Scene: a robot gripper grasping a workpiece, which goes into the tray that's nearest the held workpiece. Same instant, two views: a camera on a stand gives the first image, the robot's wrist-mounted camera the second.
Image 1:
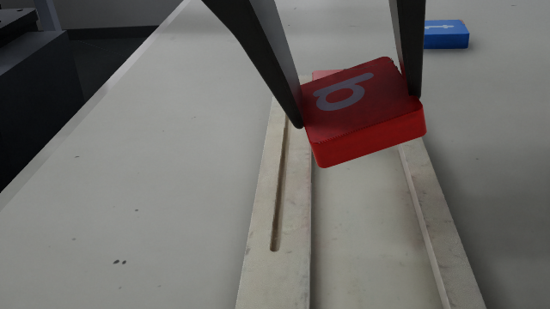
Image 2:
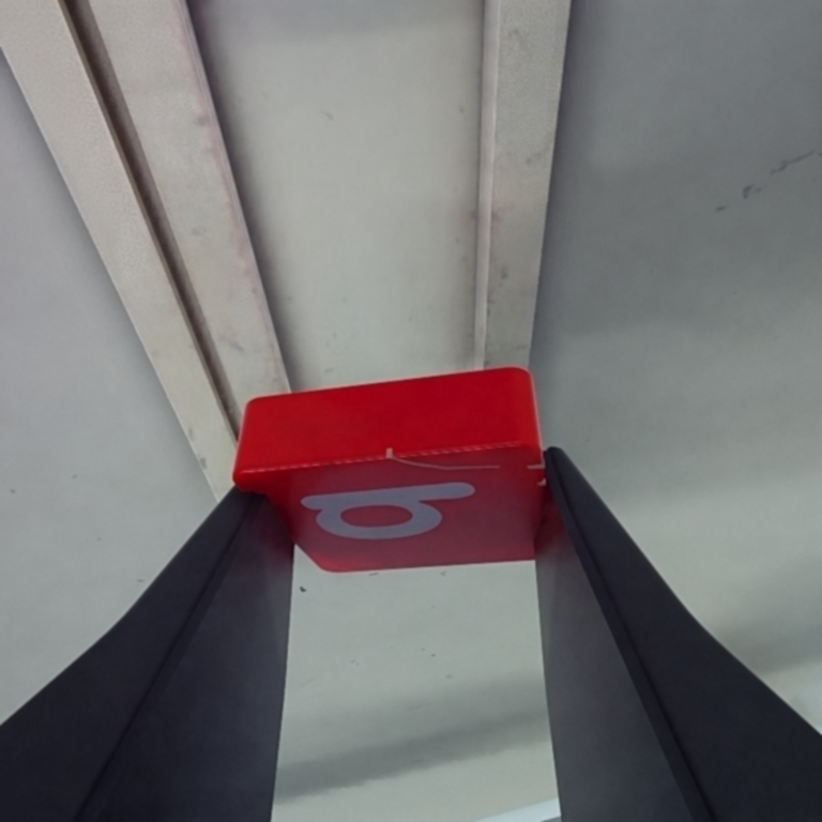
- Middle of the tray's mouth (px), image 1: [363, 201]
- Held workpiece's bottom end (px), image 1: [359, 121]
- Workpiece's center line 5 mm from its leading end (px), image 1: [355, 108]
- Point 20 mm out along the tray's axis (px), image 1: [364, 146]
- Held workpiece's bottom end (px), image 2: [409, 454]
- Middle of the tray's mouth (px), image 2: [381, 318]
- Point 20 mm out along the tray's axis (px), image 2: [409, 405]
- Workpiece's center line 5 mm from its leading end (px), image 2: [409, 490]
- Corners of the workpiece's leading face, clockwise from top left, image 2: [236, 397], [532, 361], [541, 497], [329, 514]
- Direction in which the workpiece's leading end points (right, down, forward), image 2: [0.00, -0.84, 0.55]
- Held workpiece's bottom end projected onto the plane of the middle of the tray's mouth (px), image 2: [370, 320]
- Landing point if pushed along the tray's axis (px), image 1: [358, 201]
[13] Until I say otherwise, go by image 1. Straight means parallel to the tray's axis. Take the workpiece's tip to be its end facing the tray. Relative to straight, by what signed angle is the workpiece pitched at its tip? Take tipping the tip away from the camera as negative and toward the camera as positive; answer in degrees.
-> -12°
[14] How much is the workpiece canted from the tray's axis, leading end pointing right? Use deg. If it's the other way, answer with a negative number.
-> +12
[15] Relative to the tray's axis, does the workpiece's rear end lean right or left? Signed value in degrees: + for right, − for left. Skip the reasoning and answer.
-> -12
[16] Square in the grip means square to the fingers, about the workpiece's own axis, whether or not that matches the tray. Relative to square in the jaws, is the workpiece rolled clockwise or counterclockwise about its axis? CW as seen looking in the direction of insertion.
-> Counterclockwise
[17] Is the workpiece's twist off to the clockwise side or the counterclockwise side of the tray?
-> counterclockwise
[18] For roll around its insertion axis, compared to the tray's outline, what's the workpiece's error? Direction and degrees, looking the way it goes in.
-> Counterclockwise 10°
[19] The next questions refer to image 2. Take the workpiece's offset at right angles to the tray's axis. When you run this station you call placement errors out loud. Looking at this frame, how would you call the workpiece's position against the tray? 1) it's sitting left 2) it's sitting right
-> 1
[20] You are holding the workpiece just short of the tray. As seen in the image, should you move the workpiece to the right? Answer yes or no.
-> Yes
